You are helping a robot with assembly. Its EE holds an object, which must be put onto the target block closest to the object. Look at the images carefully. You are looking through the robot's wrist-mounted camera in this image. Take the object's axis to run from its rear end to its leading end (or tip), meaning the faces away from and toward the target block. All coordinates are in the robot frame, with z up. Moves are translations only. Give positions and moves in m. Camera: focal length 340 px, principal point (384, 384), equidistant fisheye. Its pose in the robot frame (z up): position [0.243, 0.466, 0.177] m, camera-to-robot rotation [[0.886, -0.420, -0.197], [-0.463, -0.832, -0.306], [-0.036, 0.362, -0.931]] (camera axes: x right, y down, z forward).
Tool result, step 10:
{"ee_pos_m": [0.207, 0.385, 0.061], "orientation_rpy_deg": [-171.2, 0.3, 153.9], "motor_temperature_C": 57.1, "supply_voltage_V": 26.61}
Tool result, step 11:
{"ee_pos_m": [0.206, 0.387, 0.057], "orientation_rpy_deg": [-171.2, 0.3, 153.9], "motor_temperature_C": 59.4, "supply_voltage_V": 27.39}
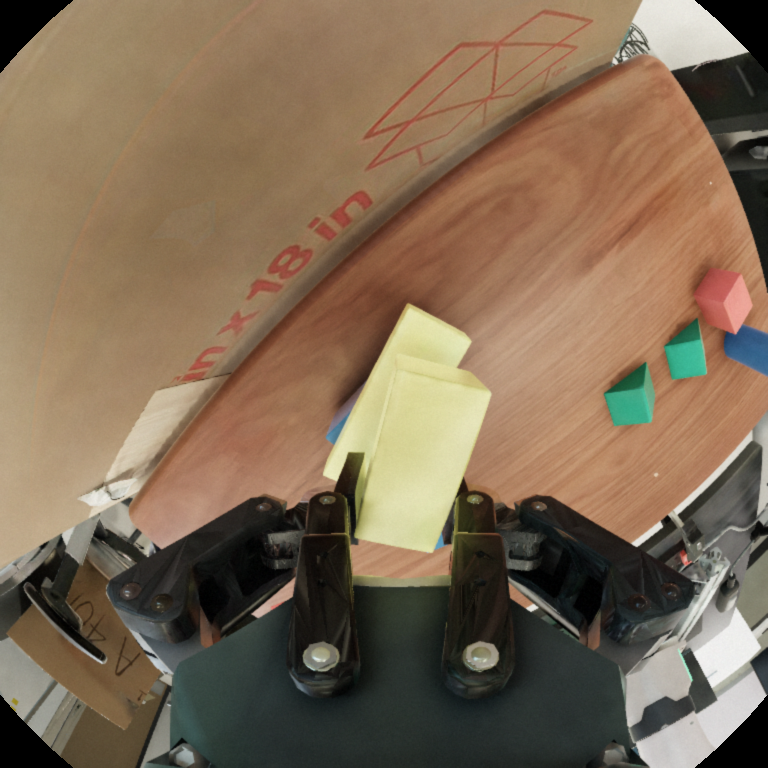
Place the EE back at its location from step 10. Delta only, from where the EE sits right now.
[0.001, -0.002, 0.004]

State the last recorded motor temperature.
59.4 C

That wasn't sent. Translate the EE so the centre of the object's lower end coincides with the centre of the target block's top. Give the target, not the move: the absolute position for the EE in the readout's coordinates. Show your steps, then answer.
Now at [0.206, 0.387, 0.057]
Move by [-0.009, 0.004, -0.020]
x: 0.206 - 0.009 = 0.197
y: 0.387 + 0.004 = 0.391
z: 0.057 - 0.020 = 0.037
=> [0.197, 0.391, 0.037]
